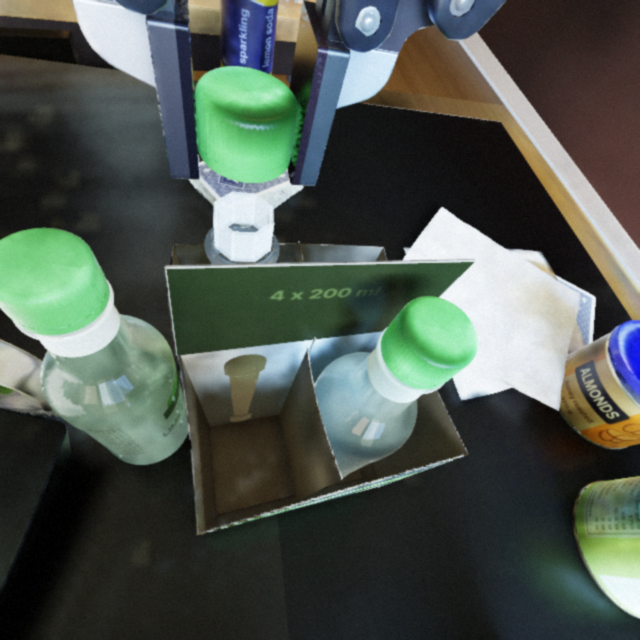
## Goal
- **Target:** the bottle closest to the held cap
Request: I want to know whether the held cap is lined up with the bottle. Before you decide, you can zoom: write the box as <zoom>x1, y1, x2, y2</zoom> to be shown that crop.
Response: <zoom>120, 10, 380, 270</zoom>
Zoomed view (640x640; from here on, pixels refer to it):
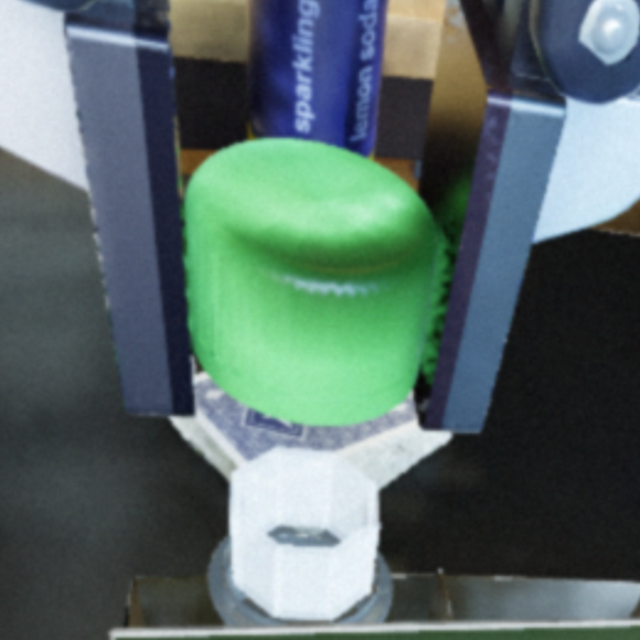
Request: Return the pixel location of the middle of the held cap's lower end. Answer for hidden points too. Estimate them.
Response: (308, 350)
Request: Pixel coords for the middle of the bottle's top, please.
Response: (306, 499)
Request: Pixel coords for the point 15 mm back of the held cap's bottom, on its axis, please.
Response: (315, 221)
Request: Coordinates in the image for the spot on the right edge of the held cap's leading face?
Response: (417, 367)
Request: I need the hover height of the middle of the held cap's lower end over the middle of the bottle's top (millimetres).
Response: 19.1 mm
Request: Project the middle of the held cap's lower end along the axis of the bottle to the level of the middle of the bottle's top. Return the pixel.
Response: (302, 476)
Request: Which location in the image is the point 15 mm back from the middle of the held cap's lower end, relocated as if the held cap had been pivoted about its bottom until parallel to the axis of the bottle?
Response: (314, 220)
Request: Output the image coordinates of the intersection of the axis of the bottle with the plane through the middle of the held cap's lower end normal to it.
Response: (312, 374)
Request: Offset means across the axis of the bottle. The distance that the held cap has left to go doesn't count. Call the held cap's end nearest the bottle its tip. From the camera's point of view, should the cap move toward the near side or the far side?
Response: Toward the near side.
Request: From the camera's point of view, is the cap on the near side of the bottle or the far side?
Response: The far side.
